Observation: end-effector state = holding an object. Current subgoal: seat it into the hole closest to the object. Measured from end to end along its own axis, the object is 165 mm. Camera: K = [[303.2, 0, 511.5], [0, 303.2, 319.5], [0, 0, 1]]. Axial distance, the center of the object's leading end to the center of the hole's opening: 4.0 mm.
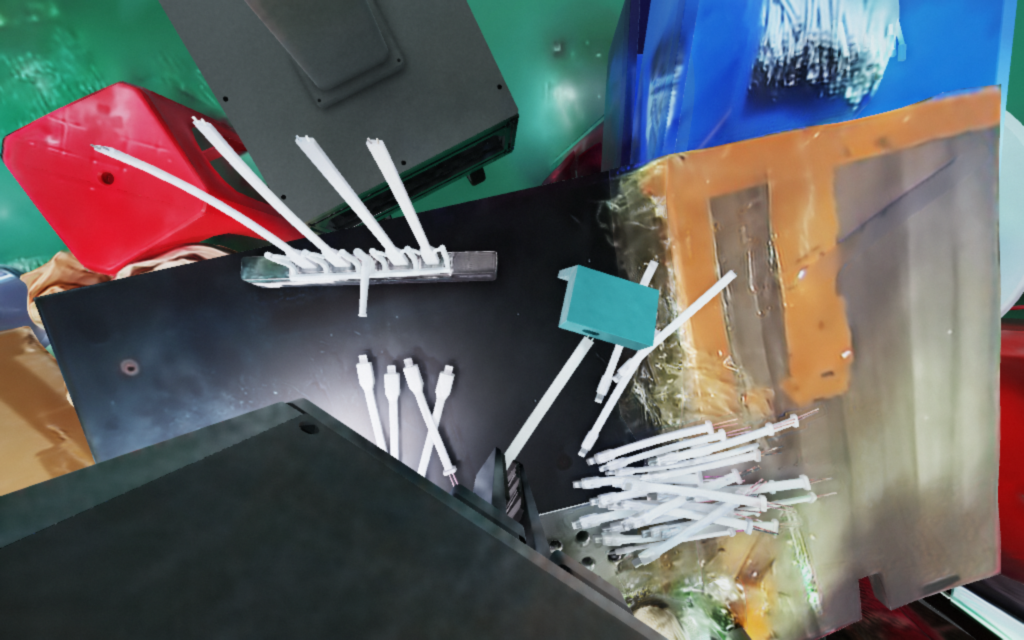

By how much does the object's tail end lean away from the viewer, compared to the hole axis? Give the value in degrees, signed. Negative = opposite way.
+7
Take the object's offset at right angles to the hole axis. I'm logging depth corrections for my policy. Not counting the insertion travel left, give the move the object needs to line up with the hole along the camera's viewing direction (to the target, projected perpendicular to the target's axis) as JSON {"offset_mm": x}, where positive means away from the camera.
{"offset_mm": 5}
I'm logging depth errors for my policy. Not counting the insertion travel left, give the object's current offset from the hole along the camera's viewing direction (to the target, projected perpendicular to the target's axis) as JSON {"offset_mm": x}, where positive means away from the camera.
{"offset_mm": -5}
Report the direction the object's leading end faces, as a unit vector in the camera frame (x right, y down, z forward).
[0.56, -0.83, 0.08]
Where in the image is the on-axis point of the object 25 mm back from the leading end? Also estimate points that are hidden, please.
(568, 371)
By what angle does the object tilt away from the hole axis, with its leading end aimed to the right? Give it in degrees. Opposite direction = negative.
+22
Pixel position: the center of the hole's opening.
(590, 332)
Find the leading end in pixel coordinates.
(591, 336)
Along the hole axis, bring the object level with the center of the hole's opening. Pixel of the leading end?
(592, 330)
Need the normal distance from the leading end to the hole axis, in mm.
5
